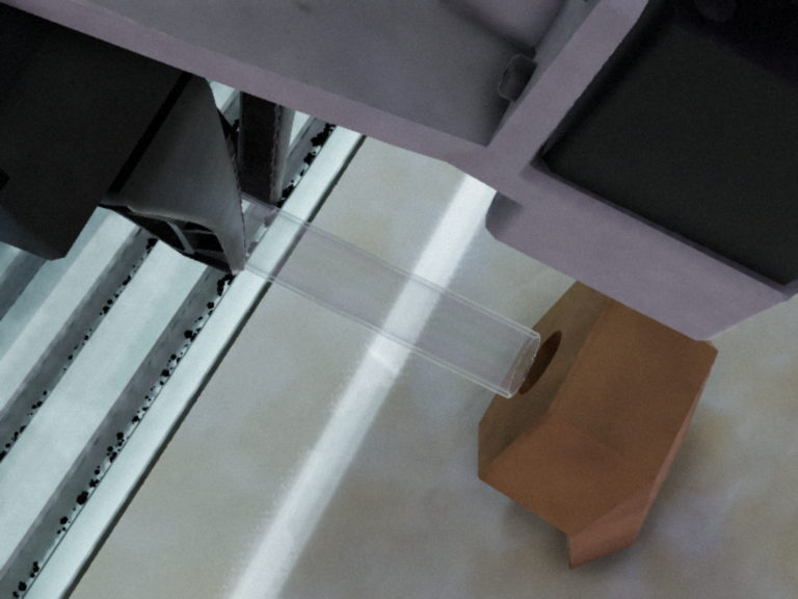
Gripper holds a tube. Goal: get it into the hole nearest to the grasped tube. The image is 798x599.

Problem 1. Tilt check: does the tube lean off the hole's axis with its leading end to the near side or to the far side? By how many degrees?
2° to the near side
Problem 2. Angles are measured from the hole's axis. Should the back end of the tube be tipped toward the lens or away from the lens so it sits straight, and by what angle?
Toward the lens, 2°
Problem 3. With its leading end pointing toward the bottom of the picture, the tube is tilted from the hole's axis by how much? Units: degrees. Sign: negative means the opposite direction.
-7
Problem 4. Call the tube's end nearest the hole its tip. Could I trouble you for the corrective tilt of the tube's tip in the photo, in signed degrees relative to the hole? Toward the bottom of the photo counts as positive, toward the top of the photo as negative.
+7°
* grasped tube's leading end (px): [523, 366]
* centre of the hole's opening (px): [539, 362]
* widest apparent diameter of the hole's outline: 76 px
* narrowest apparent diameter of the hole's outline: 17 px
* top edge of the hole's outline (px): [560, 330]
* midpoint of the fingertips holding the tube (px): [232, 226]
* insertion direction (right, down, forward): [0.84, 0.54, 0.06]
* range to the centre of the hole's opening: 19.8 cm
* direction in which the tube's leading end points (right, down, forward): [0.90, 0.44, 0.03]
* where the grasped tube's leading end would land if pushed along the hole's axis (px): [534, 373]
